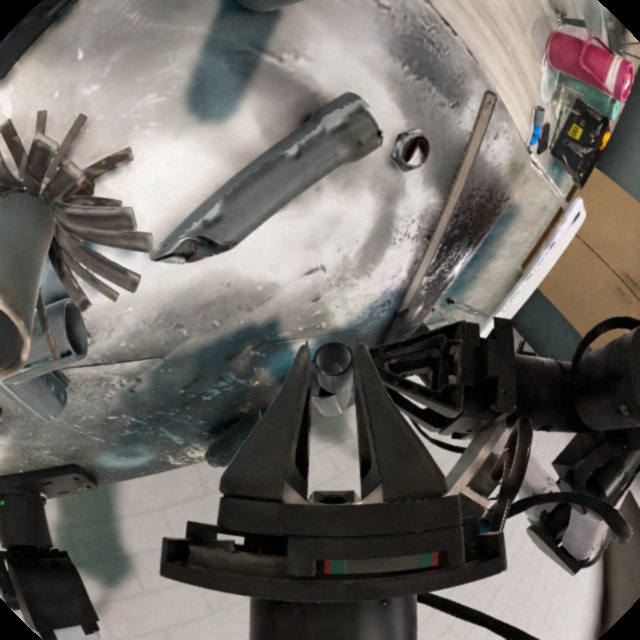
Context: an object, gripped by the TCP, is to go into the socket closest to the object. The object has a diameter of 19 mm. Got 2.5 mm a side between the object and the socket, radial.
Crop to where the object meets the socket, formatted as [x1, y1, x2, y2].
[270, 300, 390, 420]
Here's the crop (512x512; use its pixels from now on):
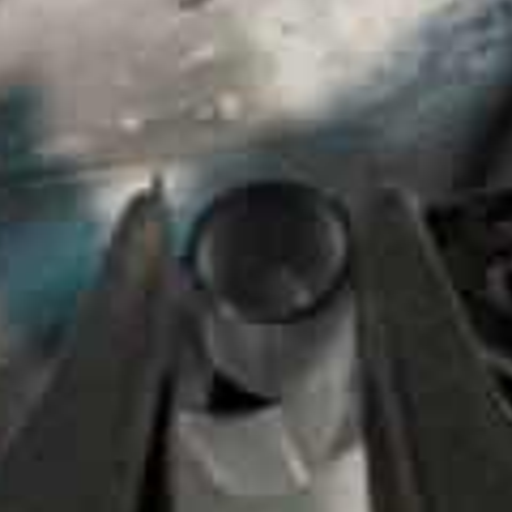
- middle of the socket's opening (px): (229, 328)
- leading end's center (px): (280, 329)
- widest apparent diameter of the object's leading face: 148 px
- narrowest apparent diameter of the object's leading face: 135 px
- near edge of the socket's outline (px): (257, 406)
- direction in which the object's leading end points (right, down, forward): [0.09, 0.55, 0.83]
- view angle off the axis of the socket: 22°
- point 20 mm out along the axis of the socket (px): (206, 275)
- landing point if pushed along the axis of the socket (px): (289, 359)
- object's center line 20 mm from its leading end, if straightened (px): (261, 270)
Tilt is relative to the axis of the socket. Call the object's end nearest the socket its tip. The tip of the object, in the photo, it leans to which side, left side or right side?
left
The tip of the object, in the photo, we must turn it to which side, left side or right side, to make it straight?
right
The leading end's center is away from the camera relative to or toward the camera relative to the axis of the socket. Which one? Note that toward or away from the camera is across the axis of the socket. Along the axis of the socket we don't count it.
toward
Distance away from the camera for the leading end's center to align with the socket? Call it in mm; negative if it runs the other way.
7.5
